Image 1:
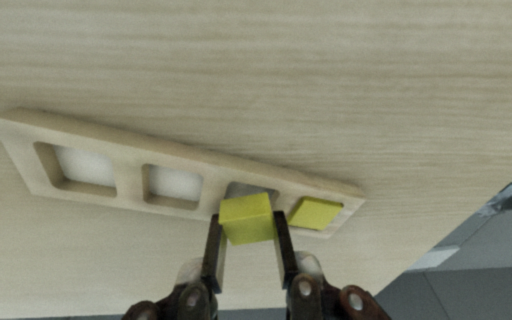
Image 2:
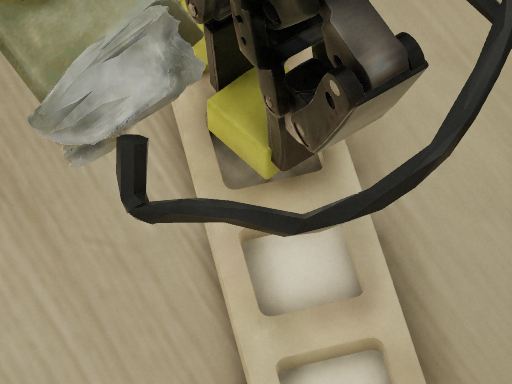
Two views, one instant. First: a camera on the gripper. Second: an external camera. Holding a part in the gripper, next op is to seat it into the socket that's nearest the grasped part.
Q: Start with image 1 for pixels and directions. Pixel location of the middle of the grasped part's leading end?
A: (248, 209)
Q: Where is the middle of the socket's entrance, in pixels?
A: (248, 203)
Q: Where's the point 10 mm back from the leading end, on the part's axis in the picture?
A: (249, 222)
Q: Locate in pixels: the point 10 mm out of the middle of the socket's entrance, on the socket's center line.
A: (248, 215)
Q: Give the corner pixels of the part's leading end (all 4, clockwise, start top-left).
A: (220, 199), (267, 191), (273, 217), (233, 224)
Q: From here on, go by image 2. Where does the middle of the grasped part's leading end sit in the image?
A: (268, 131)
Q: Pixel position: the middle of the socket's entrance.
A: (264, 138)
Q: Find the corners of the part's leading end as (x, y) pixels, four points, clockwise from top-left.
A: (206, 129), (270, 82), (331, 133), (266, 182)
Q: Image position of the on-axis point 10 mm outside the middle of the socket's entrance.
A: (263, 122)
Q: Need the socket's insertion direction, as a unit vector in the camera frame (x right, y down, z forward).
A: [0.04, 0.53, 0.85]
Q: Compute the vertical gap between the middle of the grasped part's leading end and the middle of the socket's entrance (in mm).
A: 3.2
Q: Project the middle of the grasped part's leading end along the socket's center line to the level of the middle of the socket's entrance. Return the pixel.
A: (269, 136)
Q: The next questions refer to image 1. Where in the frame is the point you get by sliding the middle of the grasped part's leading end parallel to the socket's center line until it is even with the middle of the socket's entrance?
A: (248, 205)
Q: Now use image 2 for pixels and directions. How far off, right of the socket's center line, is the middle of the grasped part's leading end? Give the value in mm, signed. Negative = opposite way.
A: 1.6
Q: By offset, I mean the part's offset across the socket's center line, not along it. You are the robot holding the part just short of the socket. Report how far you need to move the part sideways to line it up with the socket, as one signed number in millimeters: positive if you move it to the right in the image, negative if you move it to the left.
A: -1.6 mm
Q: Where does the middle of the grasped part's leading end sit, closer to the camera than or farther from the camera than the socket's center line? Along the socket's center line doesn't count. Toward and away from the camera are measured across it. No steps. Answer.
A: Farther
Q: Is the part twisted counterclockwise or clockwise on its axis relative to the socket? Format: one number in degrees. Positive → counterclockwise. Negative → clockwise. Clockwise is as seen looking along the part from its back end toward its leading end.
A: 29
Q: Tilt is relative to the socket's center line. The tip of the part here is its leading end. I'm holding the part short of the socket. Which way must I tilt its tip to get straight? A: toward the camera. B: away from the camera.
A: B
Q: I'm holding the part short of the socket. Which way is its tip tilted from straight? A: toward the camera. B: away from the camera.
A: A
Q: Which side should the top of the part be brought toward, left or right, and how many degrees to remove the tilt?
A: Left, 2°
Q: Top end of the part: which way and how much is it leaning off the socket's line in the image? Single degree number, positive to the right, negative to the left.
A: 2°
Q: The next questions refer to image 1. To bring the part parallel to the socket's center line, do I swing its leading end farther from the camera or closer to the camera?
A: Farther
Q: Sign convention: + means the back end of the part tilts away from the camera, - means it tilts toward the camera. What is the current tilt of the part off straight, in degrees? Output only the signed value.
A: +3
